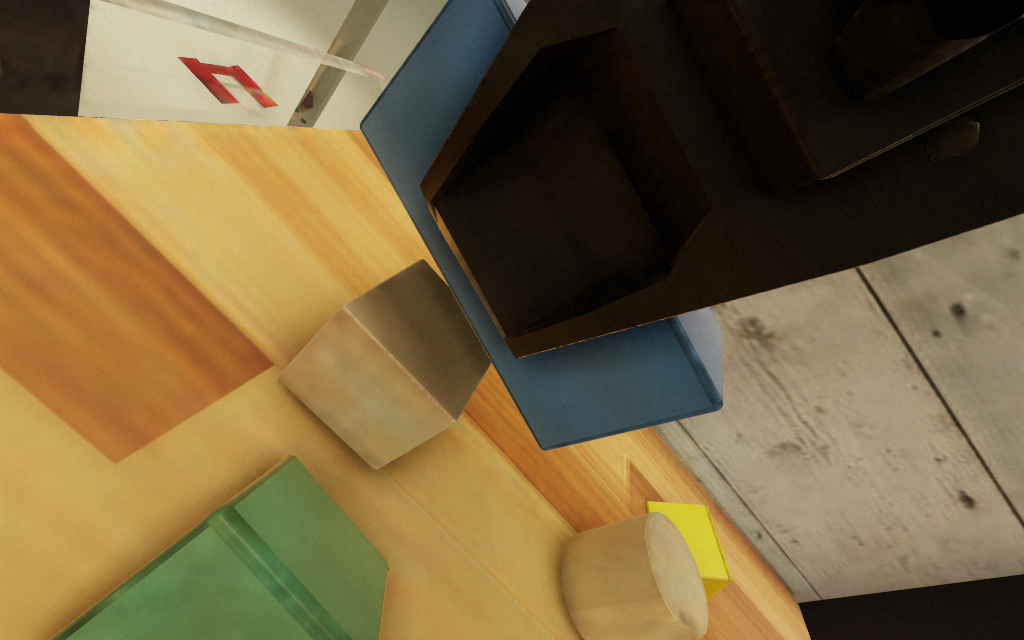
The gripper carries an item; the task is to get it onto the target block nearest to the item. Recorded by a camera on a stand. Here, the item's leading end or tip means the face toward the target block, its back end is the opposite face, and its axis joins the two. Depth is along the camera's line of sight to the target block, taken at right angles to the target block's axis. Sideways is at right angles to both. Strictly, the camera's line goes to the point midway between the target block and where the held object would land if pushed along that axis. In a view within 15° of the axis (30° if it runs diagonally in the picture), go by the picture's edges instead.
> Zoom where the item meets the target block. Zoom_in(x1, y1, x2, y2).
zoom_in(190, 60, 740, 610)
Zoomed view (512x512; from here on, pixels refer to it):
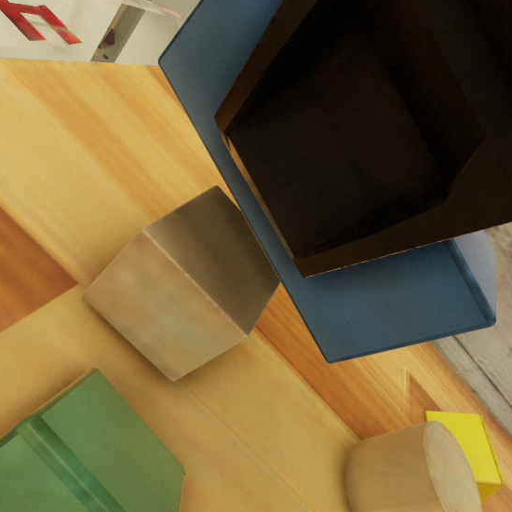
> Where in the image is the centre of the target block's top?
(231, 250)
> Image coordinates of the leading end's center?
(283, 200)
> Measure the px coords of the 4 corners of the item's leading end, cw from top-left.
(153, 60), (253, 78), (374, 297), (326, 367)
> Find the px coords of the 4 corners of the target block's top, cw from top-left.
(139, 227), (217, 181), (292, 266), (249, 340)
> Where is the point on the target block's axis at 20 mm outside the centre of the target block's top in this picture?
(292, 201)
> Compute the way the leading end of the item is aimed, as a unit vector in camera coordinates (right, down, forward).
[-0.73, 0.39, 0.56]
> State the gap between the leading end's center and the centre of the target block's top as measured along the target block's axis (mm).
18.0 mm
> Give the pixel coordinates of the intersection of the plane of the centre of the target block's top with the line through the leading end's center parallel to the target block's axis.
(230, 244)
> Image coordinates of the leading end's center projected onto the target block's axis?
(285, 206)
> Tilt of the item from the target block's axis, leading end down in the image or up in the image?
up
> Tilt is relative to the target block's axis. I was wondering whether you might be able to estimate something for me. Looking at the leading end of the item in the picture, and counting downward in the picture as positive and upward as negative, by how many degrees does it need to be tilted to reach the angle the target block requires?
+5.7°
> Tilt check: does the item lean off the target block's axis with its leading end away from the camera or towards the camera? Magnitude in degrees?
away, 6.2°
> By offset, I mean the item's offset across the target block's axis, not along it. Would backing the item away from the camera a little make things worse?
Yes
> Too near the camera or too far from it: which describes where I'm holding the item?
Too far from it.
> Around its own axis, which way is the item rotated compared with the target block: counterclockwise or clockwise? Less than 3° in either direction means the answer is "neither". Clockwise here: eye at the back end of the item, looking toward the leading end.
clockwise
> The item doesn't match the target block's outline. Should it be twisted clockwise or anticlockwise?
anticlockwise
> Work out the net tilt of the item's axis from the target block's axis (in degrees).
8.4°
